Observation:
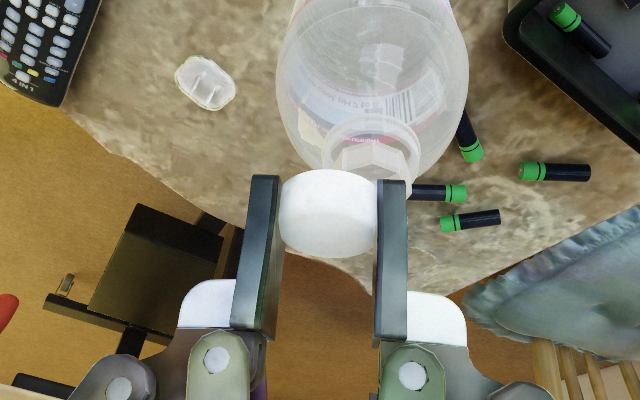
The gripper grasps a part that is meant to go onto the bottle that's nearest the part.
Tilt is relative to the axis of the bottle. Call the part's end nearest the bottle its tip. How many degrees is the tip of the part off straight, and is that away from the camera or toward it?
11°, toward the camera

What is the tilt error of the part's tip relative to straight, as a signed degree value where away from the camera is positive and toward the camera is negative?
-11°

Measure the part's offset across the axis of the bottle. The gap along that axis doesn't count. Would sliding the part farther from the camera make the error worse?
Yes

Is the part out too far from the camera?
Yes

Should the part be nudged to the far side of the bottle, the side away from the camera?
No

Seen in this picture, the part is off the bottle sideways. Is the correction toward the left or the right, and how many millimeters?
Toward the right, 10 mm

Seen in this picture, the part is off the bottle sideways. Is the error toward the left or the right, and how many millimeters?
Toward the left, 10 mm

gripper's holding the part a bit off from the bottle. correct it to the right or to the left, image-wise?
to the right
